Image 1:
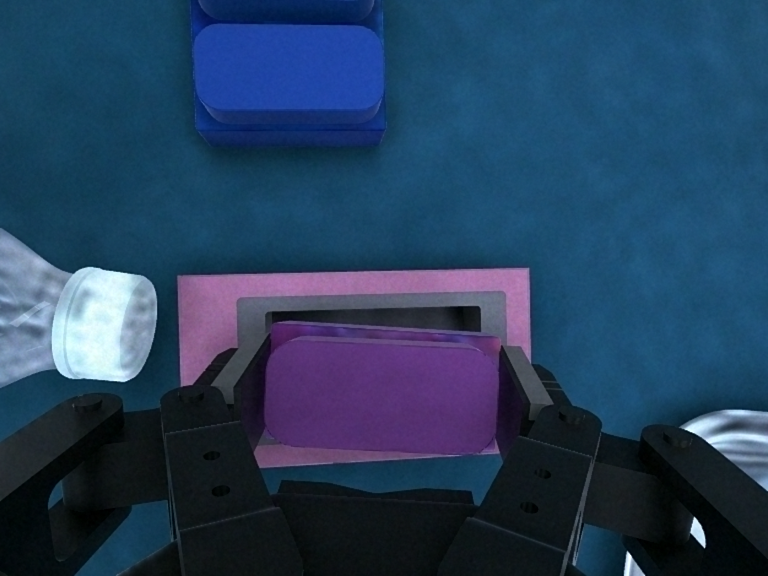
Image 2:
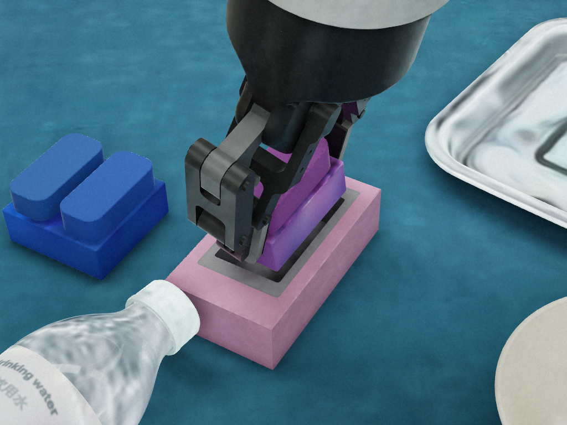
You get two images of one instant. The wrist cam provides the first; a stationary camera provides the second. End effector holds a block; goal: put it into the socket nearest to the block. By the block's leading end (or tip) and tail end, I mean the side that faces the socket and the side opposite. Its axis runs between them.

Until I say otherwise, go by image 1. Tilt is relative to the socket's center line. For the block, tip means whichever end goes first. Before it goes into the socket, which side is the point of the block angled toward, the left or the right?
It's angled toward the right.

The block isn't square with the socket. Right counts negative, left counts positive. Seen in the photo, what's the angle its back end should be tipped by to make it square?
-7°

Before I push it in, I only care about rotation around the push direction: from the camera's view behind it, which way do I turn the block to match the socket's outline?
Counterclockwise

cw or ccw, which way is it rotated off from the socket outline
cw

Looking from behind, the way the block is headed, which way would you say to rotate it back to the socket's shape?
Counterclockwise.

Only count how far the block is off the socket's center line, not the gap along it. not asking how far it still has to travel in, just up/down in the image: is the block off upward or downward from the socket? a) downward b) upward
a

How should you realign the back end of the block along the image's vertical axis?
Tilt it down

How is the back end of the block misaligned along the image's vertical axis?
Tilted up

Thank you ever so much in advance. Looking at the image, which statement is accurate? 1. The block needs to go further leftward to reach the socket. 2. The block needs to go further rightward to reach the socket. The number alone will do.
1
